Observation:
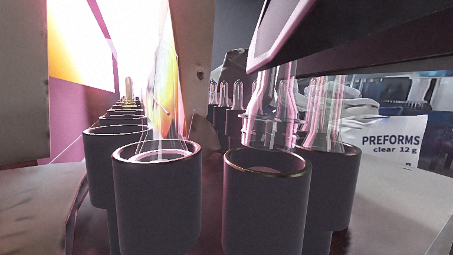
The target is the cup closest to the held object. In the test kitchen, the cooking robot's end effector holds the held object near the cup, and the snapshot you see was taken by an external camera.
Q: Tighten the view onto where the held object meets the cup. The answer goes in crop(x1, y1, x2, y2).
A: crop(170, 30, 350, 210)
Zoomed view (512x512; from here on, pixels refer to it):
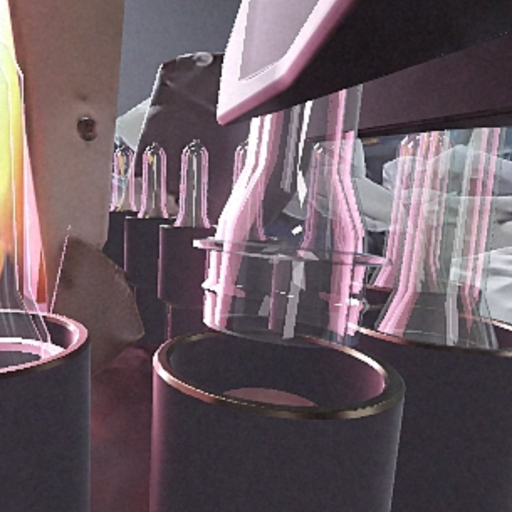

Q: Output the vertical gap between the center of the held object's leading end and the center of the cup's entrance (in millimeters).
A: 4.4 mm

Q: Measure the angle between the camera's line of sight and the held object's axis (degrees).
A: 80°

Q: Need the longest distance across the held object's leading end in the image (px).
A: 156 px

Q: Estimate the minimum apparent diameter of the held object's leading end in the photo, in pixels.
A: 27 px

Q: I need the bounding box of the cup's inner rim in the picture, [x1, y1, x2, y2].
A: [169, 330, 386, 404]

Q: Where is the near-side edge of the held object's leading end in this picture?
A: (277, 344)

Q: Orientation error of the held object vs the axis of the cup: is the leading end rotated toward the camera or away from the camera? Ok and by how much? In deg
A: Toward, 5°

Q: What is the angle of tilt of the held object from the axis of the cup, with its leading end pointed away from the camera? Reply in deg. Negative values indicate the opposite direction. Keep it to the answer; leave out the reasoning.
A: -5

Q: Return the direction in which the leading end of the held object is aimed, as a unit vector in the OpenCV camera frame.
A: [-0.09, 0.99, 0.09]

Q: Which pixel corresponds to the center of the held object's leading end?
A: (278, 328)

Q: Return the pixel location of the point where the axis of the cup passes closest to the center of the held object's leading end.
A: (274, 333)

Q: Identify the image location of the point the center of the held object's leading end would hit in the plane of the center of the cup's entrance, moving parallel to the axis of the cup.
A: (276, 354)

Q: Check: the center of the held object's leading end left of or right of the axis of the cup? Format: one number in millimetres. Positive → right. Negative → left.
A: +0.5

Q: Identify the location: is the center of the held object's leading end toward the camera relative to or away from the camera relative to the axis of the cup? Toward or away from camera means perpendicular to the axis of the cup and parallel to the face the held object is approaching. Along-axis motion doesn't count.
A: Away

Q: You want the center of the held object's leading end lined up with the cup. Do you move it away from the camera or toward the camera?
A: Toward

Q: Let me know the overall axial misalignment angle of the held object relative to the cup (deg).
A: 5°
